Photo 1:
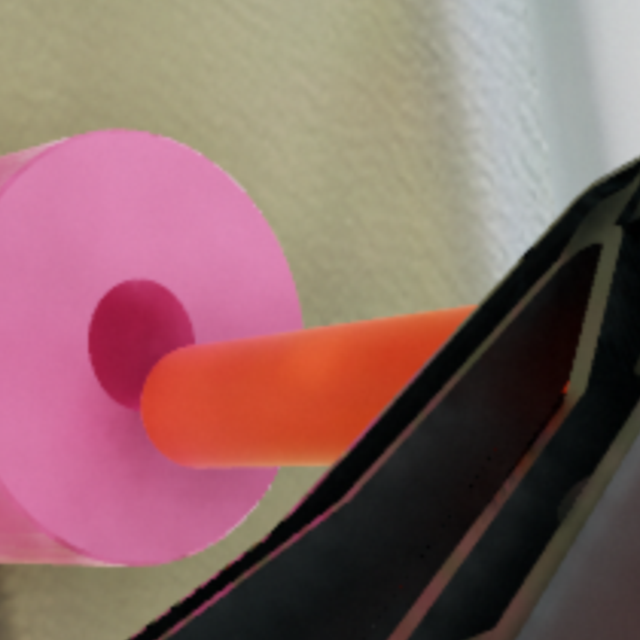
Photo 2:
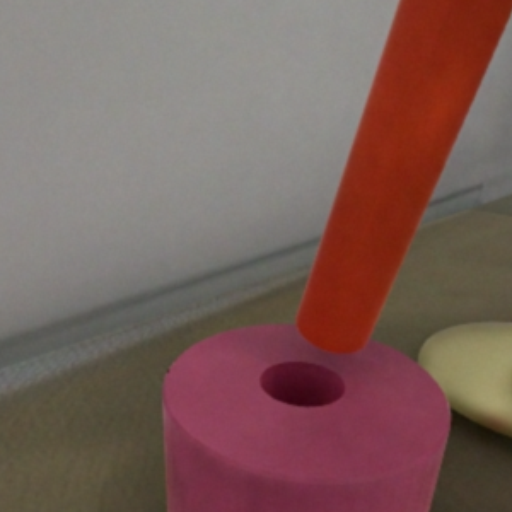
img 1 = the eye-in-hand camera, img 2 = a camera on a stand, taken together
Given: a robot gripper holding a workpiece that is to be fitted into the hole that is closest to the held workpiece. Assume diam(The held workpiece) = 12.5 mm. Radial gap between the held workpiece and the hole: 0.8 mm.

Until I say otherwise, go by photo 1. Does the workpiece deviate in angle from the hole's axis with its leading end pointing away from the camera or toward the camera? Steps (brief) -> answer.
If it were straight, the workpiece would be seen about 38° from end-on
It's seen about 24° from end-on
Its tail end leans 38 - 24 = 14° toward the camera, so its leading end points away from the camera
So: away
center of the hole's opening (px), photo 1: [142, 345]
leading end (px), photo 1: [193, 406]
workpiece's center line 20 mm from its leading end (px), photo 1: [278, 399]
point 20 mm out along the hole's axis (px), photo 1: [263, 330]
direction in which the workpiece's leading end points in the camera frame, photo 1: [-0.38, 0.09, 0.92]
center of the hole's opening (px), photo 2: [302, 382]
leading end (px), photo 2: [330, 332]
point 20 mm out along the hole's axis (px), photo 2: [312, 268]
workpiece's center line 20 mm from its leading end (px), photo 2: [370, 226]
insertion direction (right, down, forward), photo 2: [-0.01, 0.90, 0.43]
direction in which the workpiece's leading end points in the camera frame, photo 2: [-0.17, 0.79, 0.59]
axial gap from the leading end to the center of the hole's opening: 6.9 mm
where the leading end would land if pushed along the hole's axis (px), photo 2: [325, 367]
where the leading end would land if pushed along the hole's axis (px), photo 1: [153, 410]

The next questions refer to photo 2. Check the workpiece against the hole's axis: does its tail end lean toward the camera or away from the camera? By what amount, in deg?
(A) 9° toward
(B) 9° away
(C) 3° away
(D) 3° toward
A

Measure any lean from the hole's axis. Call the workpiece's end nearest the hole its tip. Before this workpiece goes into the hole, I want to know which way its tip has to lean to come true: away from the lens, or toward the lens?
Toward the lens
